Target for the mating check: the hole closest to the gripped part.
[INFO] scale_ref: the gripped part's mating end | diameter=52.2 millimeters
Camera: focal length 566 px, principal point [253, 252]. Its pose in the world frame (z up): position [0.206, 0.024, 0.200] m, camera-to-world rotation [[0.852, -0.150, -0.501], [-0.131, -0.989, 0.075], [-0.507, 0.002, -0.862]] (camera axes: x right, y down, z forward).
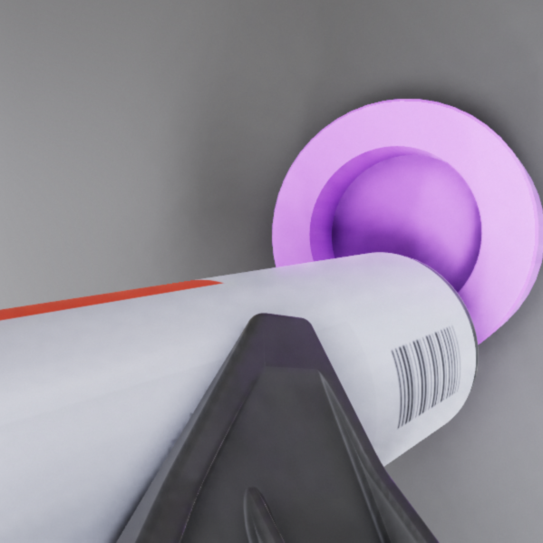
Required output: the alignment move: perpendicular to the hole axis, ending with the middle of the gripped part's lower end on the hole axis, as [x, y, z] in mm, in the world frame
[1.0, 31.7, 0.0]
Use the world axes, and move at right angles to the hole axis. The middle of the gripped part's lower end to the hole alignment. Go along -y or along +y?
+y
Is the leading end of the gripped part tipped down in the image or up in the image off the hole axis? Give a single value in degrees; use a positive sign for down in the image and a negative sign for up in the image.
-2
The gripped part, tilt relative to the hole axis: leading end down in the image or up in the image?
up
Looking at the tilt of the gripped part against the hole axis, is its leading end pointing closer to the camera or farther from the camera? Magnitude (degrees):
closer, 13°
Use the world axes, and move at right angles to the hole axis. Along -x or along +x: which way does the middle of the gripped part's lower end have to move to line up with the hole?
+x
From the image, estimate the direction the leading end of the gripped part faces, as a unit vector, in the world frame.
[0.23, 0.04, -0.97]
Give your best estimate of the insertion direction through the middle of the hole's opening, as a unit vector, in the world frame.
[0.00, 0.00, -1.00]
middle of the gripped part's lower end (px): [390, 341]
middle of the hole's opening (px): [388, 233]
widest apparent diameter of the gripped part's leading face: 183 px
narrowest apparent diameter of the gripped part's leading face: 152 px
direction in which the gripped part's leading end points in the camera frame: [0.68, -0.08, 0.73]
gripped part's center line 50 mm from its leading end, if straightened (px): [320, 373]
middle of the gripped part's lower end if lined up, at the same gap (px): [378, 232]
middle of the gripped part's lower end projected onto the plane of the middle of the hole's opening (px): [401, 336]
